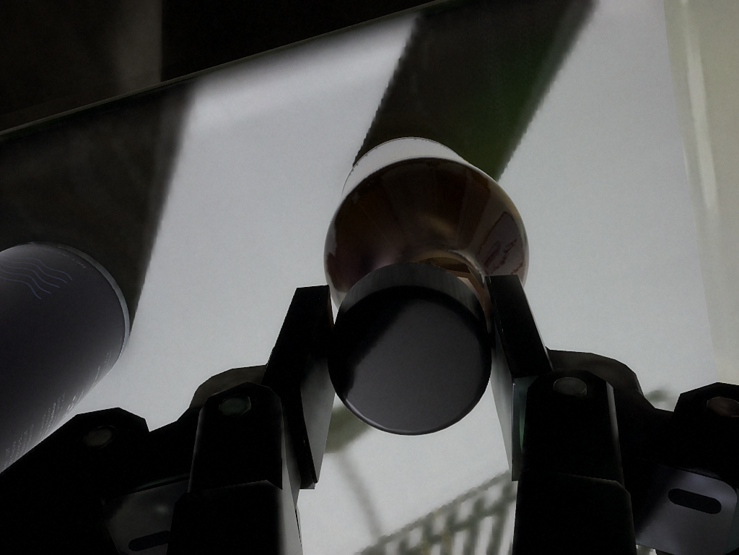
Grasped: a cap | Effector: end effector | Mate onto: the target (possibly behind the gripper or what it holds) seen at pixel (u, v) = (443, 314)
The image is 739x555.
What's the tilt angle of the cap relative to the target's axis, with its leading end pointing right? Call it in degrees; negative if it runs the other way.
4

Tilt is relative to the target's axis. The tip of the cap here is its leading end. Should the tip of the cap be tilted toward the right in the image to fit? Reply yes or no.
no

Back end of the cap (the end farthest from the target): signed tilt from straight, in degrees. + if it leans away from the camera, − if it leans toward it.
2°

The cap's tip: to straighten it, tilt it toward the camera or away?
Away, by 2°.

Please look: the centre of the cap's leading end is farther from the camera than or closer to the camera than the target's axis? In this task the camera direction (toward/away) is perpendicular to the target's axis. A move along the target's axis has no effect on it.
closer

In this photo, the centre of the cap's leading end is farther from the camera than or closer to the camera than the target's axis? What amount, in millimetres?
closer, 9 mm

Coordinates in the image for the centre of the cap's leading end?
(410, 333)

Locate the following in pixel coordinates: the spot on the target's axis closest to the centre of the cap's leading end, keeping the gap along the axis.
(458, 365)

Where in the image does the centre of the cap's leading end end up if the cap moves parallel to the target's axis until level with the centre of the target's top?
(404, 288)
